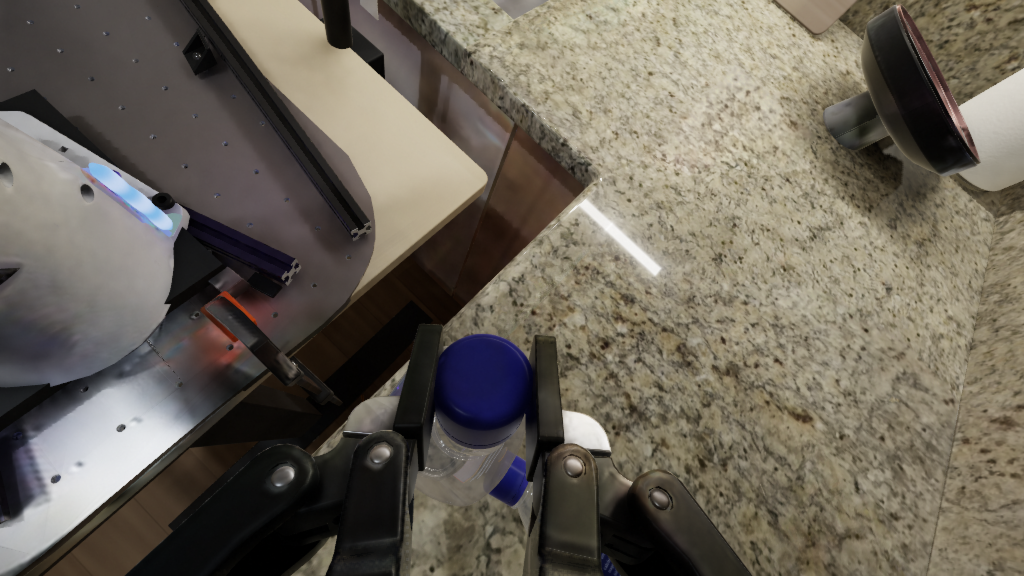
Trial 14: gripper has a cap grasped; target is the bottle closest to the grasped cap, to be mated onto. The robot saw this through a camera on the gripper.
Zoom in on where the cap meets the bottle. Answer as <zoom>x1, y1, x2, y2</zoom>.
<zoom>420, 340, 580, 500</zoom>
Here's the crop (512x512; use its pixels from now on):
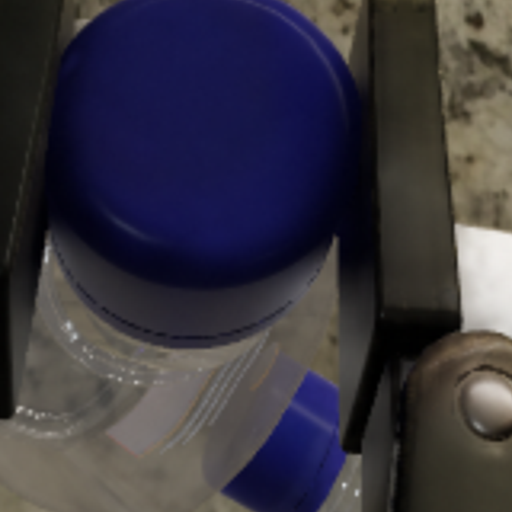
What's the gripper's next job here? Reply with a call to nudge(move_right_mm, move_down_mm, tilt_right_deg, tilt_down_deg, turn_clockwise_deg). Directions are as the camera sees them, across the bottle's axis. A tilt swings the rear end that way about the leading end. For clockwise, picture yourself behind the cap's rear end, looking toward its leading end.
nudge(1.0, 4.2, 7, 17, 0)
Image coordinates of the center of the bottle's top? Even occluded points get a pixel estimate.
(187,246)
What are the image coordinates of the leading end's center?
(192,201)
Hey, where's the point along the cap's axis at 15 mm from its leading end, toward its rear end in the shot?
(201,141)
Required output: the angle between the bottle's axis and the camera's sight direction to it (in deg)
10°
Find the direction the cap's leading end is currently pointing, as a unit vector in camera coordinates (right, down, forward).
[-0.12, 0.61, 0.78]
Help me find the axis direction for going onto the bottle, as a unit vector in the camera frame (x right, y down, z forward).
[-0.26, 0.33, 0.91]
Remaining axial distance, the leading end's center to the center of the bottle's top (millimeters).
Hard to tell when looking along the axis: about 0 to 15 mm. A look from the side would help.
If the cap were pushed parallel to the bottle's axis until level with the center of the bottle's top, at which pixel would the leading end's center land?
(179,206)
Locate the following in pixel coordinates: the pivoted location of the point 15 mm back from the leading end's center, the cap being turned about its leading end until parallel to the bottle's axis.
(222,190)
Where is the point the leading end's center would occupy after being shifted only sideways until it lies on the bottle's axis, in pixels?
(201,244)
